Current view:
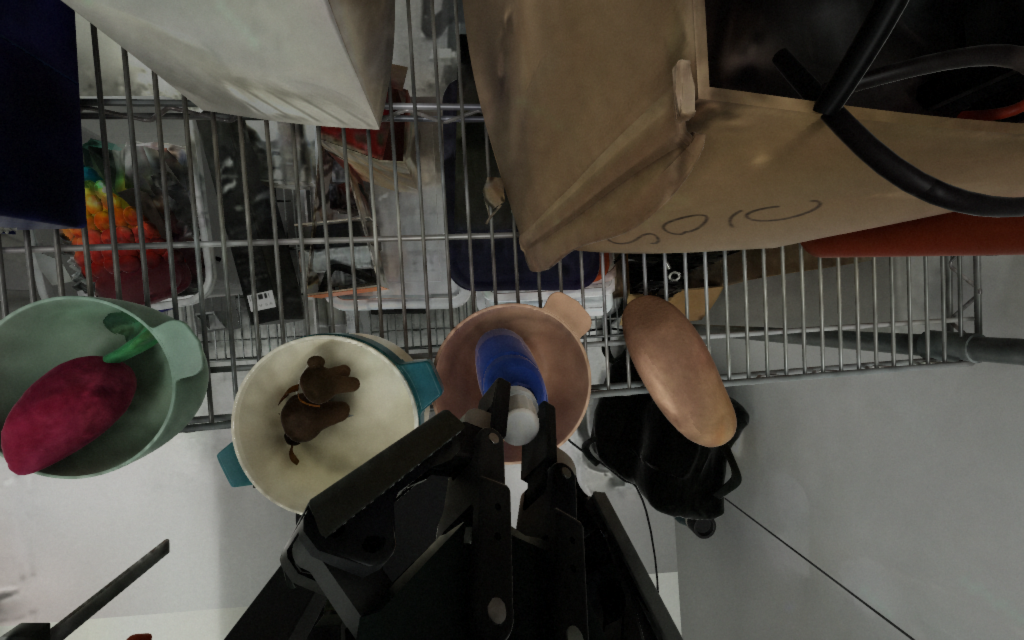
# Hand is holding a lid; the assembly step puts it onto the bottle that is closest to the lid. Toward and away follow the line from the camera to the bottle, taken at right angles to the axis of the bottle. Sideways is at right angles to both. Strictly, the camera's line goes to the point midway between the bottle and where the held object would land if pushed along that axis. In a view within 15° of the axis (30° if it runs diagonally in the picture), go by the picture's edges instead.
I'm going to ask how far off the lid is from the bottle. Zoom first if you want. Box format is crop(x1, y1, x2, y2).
crop(450, 360, 550, 460)
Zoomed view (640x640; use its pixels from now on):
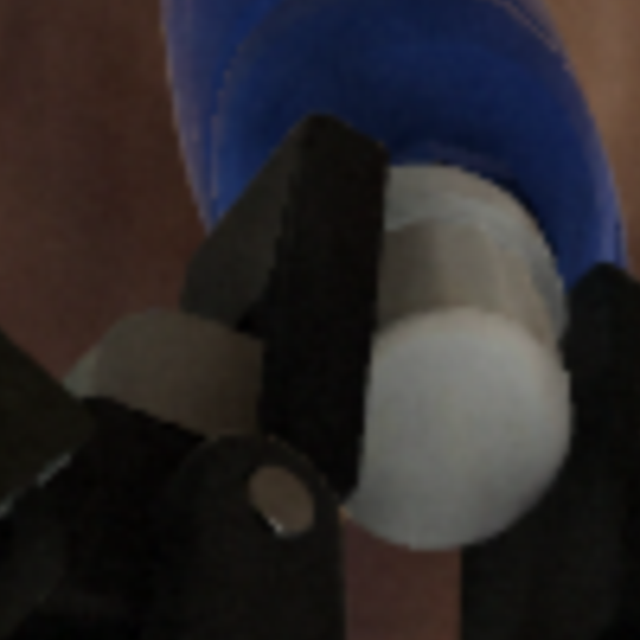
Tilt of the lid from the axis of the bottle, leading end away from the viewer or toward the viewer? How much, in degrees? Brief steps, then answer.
Leading end at [412, 298]
20 mm back along its center line: [442, 406]
If it were straight, that would be at [442, 369]
The difference has a component of 34.4 px away from the viewer
At about 12.75 px/mm, that's 34.4 / 12.75 = 2.7 mm
Its tail end leans asin(2.7 / 20) = 8° that way, so its leading end points toward the viewer
Answer: toward, 8°
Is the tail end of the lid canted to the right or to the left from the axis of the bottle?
left
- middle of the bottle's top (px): [448, 271]
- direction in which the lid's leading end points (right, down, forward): [-0.11, -0.17, 0.98]
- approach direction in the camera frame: [-0.11, -0.02, 0.99]
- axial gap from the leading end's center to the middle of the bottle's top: 4.5 mm
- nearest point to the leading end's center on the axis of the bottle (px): [455, 285]
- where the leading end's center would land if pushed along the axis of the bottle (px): [406, 284]
